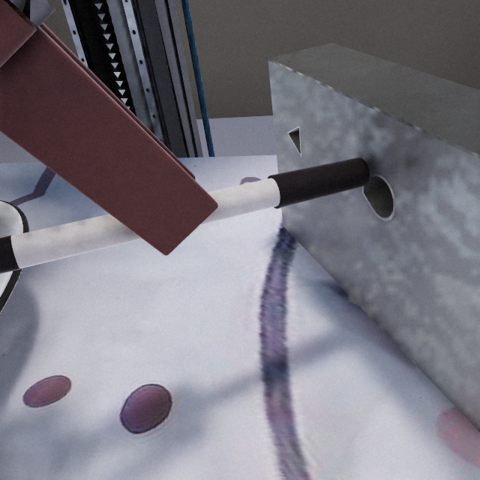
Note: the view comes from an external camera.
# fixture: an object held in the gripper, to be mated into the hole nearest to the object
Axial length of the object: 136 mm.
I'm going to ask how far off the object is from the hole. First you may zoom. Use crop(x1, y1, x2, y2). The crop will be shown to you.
crop(230, 30, 450, 250)
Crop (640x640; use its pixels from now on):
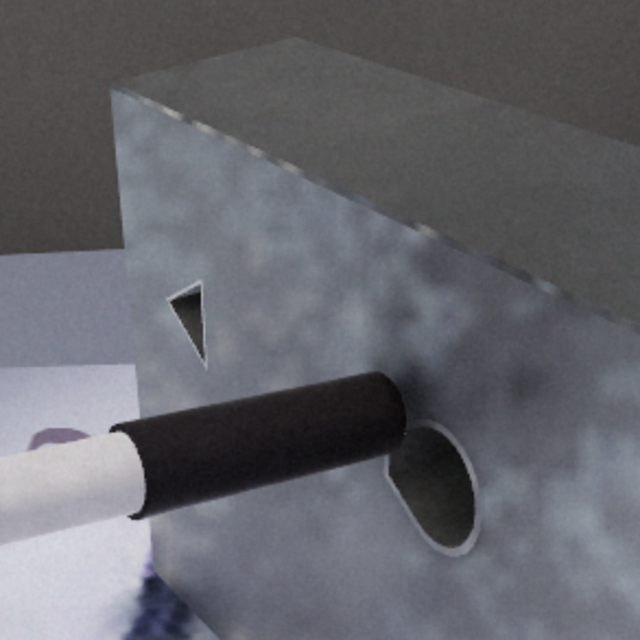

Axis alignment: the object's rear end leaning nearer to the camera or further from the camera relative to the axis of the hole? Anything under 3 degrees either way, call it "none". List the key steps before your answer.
Leading end at (380, 408)
30 mm back along its center line: (154, 461)
If it were straight, that would be at (154, 482)
The difference has a component of 6.1 px nearer to the camera
At about 3.19 px/mm, that's 6.1 / 3.19 = 1.9 mm
Its rear end leans asin(1.9 / 30) = 4° that way, so its leading end points further from the camera
=> Nearer

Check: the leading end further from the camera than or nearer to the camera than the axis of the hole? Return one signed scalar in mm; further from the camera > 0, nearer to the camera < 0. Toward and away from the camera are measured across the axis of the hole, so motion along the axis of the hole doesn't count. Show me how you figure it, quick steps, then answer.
Leading end at (380, 408), hole at (430, 483)
Gap along the axis ≈ 2.0 mm
Pushed straight in, it lands at (395, 404)
Its miss has a component of 9.3 px further from the camera
Scale that way ≈ 4.51 px/mm
Offset = 9.3 / 4.51 = 2.1 mm
=> 2.1
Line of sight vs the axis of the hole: 59 degrees
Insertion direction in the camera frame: [0.92, -0.31, 0.24]
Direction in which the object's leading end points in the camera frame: [0.92, -0.24, 0.31]
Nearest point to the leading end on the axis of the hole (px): (416, 488)
